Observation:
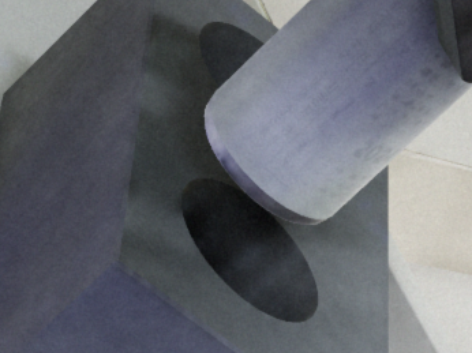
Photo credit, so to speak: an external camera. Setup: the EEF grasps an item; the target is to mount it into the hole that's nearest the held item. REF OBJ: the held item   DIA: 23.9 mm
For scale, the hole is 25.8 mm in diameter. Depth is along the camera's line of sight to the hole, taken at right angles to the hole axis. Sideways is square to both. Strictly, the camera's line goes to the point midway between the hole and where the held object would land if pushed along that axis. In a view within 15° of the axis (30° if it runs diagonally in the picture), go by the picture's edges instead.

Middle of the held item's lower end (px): (261, 165)
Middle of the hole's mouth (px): (250, 249)
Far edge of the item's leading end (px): (287, 142)
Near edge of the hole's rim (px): (220, 278)
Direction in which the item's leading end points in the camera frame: [-0.68, 0.61, 0.40]
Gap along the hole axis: 9.1 mm
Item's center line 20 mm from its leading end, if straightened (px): (358, 75)
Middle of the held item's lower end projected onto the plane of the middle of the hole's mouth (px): (219, 205)
